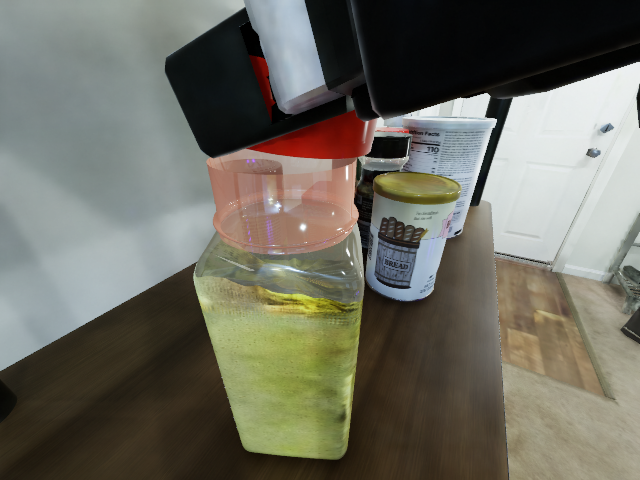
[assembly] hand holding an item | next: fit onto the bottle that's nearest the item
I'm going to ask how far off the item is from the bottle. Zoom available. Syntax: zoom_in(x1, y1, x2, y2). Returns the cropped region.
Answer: zoom_in(150, 0, 460, 310)
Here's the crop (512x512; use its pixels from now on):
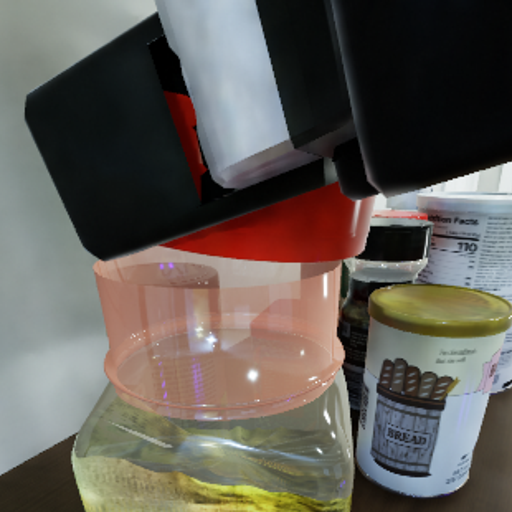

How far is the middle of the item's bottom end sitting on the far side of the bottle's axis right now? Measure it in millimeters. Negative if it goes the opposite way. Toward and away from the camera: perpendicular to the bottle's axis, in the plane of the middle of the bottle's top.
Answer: 4.7

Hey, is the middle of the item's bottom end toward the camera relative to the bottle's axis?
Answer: No

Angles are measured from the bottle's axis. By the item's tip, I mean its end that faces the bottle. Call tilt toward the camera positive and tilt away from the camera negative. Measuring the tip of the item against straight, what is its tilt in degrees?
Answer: -4°

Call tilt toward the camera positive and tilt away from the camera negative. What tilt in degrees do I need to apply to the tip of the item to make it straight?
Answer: +4°
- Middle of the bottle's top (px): [226, 344]
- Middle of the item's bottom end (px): [231, 224]
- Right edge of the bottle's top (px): [342, 339]
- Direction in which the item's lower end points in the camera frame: [-0.14, 0.84, 0.52]
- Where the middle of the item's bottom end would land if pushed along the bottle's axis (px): [237, 337]
